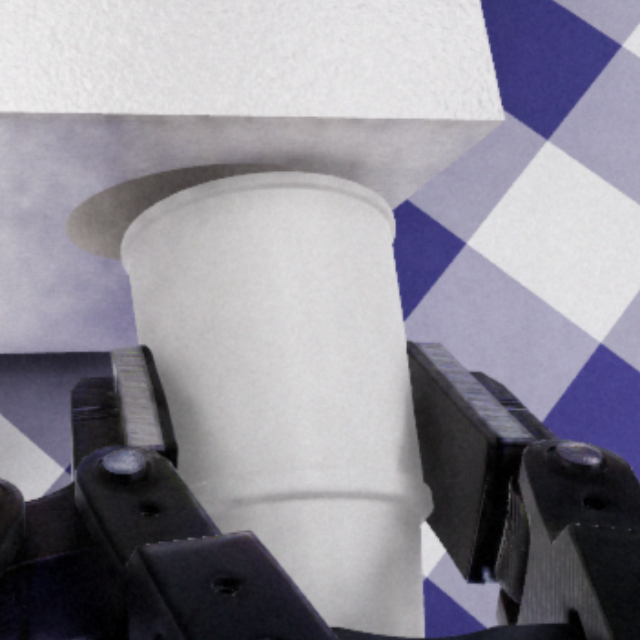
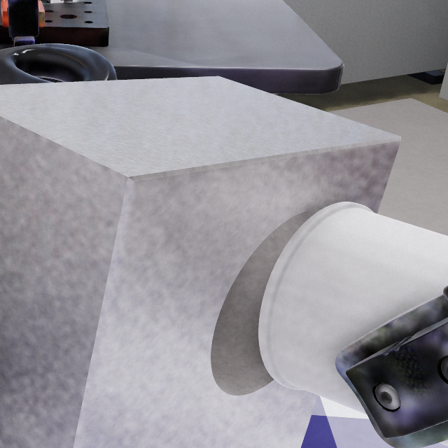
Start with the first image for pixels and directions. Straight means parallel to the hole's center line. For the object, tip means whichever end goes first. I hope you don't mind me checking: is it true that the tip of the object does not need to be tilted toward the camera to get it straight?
No

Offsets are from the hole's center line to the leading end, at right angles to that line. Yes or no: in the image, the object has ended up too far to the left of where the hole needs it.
No

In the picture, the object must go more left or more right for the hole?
More left
